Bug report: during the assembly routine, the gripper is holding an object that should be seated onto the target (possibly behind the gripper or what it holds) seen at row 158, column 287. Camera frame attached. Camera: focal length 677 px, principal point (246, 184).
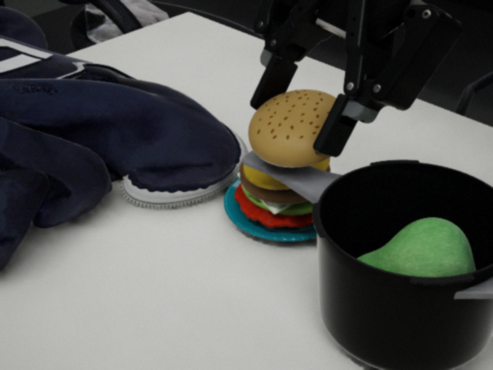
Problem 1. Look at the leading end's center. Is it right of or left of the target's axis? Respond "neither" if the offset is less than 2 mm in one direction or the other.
right
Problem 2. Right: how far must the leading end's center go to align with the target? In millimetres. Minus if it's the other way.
-9
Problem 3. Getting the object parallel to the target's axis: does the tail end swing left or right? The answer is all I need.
right
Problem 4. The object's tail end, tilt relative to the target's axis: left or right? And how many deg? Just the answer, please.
left, 9.0°
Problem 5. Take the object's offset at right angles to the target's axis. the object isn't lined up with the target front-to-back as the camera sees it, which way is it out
forward, toward the camera
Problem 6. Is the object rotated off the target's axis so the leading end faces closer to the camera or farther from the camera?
farther
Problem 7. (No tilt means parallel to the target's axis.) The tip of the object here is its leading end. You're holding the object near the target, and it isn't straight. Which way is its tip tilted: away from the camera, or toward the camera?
away
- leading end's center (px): (300, 133)
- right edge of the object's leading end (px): (350, 127)
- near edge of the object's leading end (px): (301, 168)
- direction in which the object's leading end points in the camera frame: [0.19, 0.70, 0.68]
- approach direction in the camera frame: [0.03, 0.82, 0.58]
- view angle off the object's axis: 50.1°
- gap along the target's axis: 48 mm
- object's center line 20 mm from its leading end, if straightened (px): (300, 106)
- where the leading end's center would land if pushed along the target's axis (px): (298, 192)
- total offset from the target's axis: 43 mm
